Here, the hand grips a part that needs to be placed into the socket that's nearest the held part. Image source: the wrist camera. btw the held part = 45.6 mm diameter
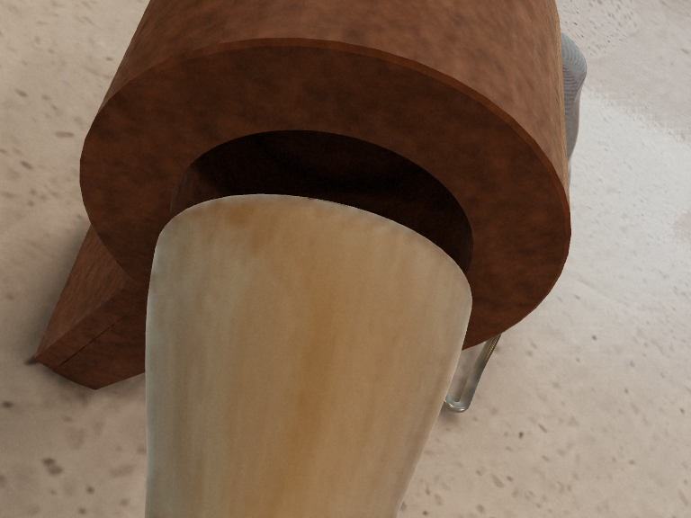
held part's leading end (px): x=316, y=263
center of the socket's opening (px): x=320, y=241
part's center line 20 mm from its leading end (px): x=290, y=394
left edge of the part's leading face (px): x=169, y=234
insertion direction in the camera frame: [0.13, -0.78, 0.61]
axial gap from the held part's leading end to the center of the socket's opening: 7.1 mm
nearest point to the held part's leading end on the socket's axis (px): x=313, y=277
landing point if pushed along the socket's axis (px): x=323, y=226
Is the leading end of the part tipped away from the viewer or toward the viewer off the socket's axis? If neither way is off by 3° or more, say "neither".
toward
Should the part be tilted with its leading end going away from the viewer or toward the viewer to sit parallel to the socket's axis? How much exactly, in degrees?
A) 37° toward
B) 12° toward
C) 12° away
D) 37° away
C
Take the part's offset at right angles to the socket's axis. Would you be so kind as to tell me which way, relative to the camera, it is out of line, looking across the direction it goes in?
Toward the camera
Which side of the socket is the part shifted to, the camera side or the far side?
The camera side, 3.7 mm.
